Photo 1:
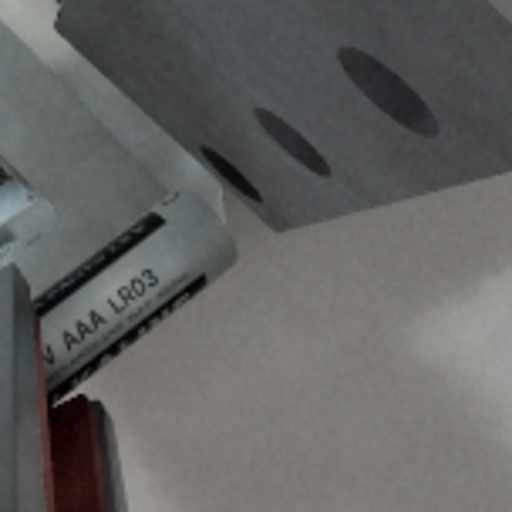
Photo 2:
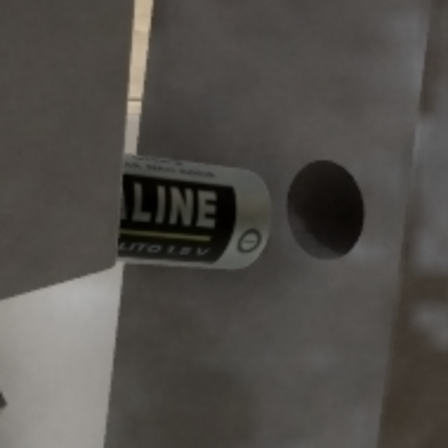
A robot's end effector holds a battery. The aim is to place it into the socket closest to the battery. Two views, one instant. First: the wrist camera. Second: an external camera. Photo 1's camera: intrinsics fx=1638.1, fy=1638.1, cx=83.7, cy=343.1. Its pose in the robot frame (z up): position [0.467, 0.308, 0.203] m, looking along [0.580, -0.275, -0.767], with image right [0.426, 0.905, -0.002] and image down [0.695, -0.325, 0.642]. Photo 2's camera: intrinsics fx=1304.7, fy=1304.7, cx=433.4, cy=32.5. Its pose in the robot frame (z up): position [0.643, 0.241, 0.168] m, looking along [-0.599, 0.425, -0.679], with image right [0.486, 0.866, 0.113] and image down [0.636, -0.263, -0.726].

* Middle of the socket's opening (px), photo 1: (292, 142)
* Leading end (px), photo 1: (211, 223)
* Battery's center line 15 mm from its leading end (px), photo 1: (102, 306)
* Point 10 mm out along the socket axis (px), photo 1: (230, 211)
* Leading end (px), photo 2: (243, 219)
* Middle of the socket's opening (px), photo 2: (324, 210)
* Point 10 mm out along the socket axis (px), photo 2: (263, 219)
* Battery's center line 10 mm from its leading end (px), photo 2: (162, 211)
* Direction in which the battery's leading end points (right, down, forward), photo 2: [0.69, 0.18, 0.70]
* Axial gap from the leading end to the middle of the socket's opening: 12 mm
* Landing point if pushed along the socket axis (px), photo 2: (319, 208)
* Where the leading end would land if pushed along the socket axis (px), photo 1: (287, 138)

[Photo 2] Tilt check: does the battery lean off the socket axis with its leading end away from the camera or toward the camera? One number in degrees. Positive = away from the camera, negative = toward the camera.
-8

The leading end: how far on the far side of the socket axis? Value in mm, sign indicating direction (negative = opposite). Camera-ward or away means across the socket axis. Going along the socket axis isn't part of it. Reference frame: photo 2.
1

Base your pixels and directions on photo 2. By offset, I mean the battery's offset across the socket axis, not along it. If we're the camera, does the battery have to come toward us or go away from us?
toward us

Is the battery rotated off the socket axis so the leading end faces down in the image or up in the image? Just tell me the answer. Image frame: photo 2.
Down

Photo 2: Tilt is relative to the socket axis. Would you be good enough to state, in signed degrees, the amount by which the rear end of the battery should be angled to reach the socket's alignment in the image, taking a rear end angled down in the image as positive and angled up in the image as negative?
+11°
